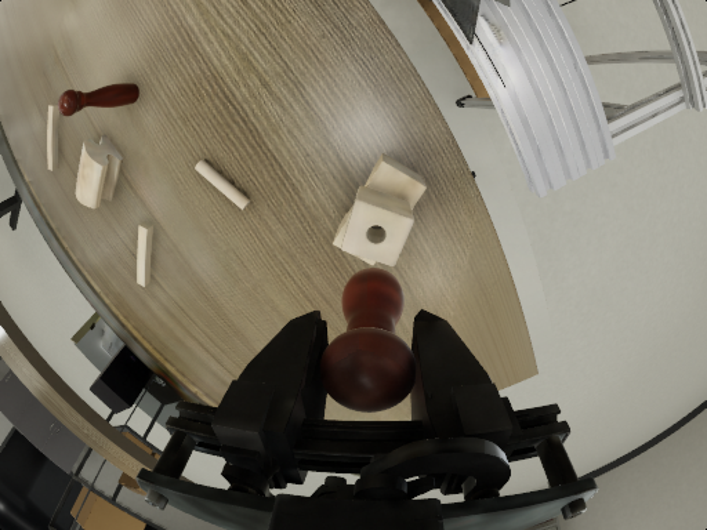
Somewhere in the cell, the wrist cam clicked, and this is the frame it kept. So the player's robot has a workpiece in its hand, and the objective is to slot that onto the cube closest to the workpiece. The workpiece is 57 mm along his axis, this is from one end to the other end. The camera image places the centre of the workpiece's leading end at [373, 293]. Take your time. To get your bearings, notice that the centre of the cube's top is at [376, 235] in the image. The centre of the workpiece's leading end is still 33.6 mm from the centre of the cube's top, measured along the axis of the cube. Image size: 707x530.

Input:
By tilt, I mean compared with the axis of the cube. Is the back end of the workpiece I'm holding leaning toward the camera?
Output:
Yes.

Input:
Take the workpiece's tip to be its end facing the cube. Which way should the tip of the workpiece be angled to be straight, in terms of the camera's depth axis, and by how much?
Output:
Toward the camera, 6°

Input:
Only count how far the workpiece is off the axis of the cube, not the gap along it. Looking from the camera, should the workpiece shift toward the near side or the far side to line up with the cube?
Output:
Near side

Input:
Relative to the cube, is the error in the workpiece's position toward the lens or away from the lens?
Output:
Away from the lens
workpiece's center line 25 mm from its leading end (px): [371, 327]
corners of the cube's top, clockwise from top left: [355, 199], [415, 220], [394, 268], [338, 250]
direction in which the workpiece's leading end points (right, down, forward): [0.09, -0.40, 0.91]
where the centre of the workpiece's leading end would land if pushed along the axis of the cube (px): [375, 255]
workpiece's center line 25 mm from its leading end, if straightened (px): [370, 333]
